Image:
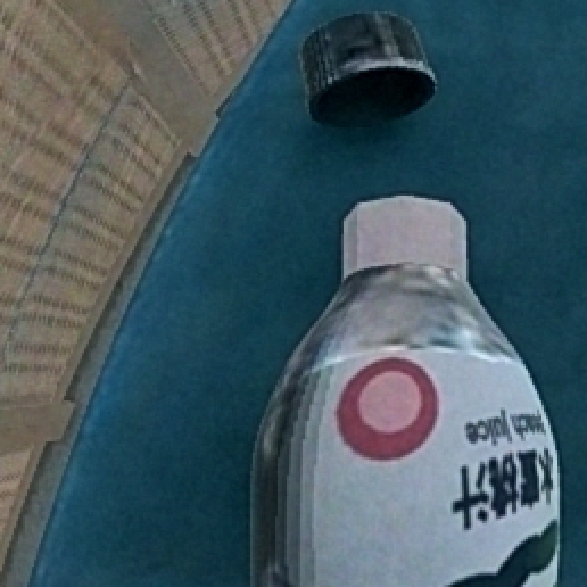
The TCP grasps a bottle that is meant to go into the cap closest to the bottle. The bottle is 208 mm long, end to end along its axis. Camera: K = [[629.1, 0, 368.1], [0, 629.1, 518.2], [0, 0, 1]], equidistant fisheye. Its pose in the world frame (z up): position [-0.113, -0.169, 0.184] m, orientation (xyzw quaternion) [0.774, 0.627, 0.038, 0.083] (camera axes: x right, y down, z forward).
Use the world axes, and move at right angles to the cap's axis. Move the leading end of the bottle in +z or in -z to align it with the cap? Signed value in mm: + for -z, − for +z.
8
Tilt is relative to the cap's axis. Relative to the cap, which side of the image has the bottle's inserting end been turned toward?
Right
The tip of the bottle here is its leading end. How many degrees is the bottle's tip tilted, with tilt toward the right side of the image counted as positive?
12°
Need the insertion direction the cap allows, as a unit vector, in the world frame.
[-1.00, 0.00, 0.00]
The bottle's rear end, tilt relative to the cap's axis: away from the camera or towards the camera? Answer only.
towards
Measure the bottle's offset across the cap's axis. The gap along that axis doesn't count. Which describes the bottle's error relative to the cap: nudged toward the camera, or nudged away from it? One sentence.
It's nudged toward the camera.
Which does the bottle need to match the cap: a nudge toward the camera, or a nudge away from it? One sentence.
It needs a nudge away from the camera.
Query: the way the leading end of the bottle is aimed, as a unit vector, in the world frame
[-0.97, 0.21, -0.10]
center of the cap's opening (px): [372, 99]
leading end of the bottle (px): [404, 220]
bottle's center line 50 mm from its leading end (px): [405, 432]
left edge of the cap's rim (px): [316, 113]
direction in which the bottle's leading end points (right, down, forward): [0.00, -1.00, -0.08]
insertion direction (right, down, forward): [-0.21, -0.96, -0.16]
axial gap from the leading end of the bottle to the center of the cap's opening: 37 mm
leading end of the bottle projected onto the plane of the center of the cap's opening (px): [369, 85]
